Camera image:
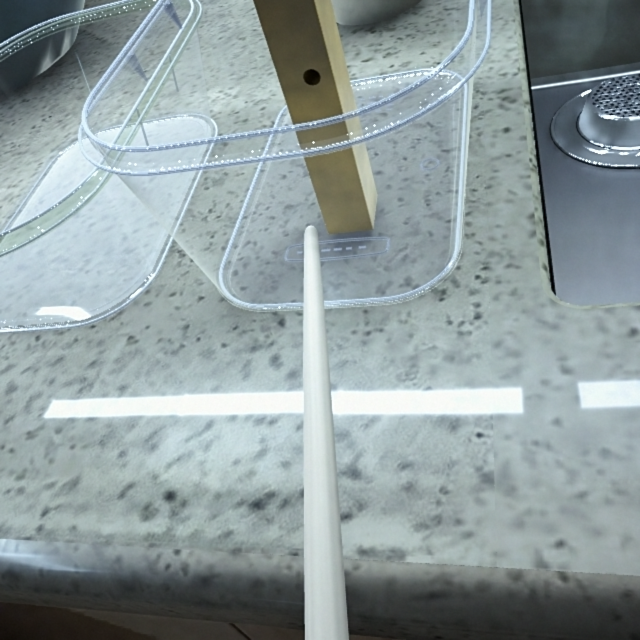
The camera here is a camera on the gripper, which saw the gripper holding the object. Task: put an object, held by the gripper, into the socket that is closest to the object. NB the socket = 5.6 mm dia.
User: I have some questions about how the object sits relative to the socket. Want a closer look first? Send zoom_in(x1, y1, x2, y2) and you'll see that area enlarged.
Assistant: zoom_in(180, 30, 520, 370)
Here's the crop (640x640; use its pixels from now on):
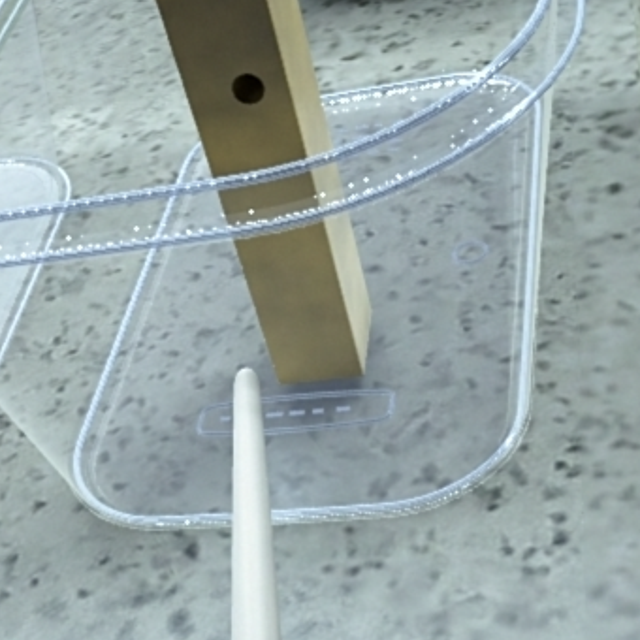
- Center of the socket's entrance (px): [248, 89]
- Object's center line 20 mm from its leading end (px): [249, 457]
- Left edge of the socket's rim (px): [232, 84]
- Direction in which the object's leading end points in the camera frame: [-0.03, -0.65, 0.76]
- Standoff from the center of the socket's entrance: 61.9 mm
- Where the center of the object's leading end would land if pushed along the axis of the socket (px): [296, 140]
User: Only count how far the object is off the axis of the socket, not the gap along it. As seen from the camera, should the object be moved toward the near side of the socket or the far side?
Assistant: near
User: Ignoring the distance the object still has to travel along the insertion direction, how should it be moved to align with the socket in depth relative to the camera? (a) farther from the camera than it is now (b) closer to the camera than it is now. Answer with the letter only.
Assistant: b
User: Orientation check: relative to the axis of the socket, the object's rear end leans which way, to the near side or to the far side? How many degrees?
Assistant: 10.7 degrees to the near side
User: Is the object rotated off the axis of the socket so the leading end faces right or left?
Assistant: Left
